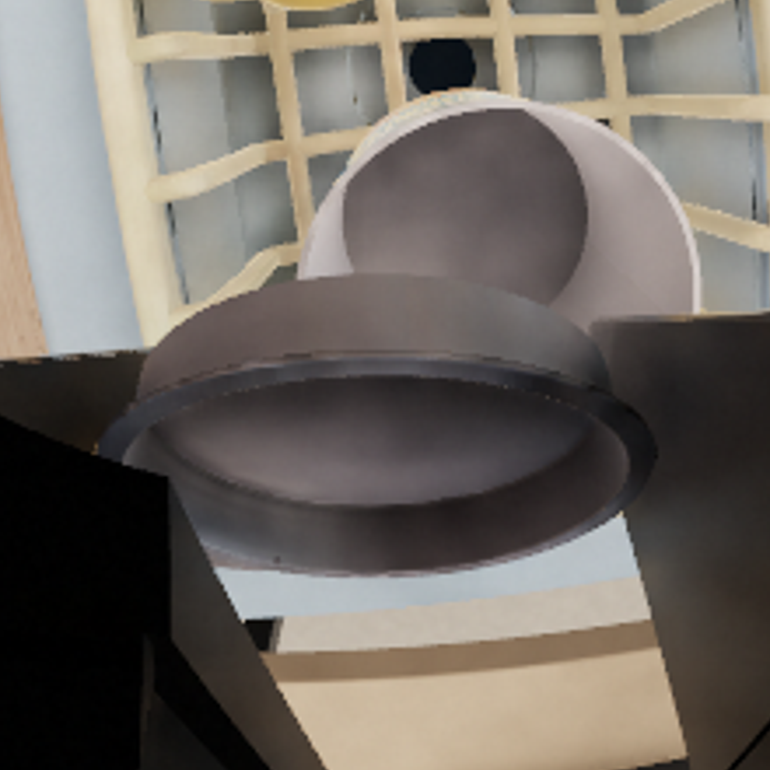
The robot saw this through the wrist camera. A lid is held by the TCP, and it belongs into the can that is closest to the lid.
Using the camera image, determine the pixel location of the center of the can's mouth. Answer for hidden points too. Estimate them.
[503, 310]
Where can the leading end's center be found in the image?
[374, 415]
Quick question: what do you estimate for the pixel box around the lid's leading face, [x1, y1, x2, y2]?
[138, 271, 609, 501]
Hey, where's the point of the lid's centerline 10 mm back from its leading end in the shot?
[375, 489]
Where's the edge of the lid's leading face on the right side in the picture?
[609, 392]
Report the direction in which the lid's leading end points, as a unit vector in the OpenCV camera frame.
[-0.03, -0.77, 0.63]
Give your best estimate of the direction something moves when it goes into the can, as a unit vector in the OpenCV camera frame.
[0.00, -0.21, 0.98]
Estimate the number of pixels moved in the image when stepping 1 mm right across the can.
6.7
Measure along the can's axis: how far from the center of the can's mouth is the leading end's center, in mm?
21.4 mm
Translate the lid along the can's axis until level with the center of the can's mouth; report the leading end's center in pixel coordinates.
[379, 358]
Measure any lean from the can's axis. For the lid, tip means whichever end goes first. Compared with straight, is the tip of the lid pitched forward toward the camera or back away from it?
The tip is pitched forward toward the camera.
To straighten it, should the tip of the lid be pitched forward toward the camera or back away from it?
The tip should be pitched back away from the camera.
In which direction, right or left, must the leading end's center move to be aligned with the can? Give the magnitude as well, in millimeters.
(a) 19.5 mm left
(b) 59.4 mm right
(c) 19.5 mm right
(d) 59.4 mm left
c
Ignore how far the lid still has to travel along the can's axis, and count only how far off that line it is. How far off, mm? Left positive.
19.5 mm
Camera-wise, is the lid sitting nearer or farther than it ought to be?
farther
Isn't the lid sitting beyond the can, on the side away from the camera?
Yes
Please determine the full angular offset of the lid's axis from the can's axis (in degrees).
38.8 deg
